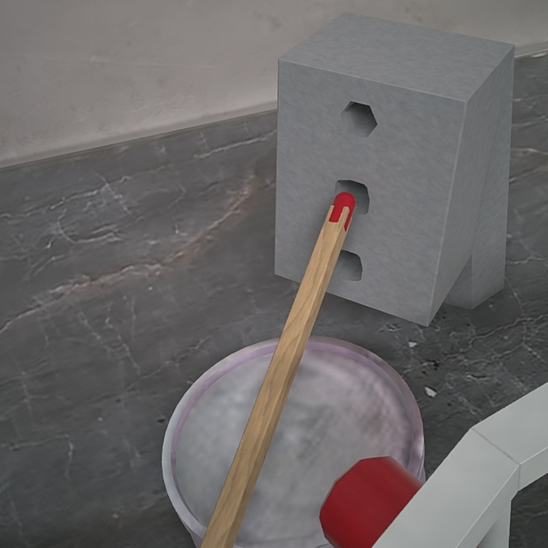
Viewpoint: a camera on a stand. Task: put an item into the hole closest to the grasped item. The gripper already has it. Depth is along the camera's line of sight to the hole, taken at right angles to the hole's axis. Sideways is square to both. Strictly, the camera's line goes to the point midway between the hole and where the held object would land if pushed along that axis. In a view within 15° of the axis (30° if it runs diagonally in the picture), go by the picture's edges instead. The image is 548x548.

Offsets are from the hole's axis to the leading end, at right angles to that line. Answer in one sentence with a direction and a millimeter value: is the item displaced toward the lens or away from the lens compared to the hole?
It is displaced 1.0 mm toward the lens.
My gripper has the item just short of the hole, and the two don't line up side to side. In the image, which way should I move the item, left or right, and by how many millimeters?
Right, 1.7 mm
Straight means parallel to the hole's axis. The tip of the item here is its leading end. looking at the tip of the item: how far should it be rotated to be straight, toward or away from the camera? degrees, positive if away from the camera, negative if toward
+16.0°
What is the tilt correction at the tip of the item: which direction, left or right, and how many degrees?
Right, 18.2°
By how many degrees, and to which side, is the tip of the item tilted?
18.2° to the left
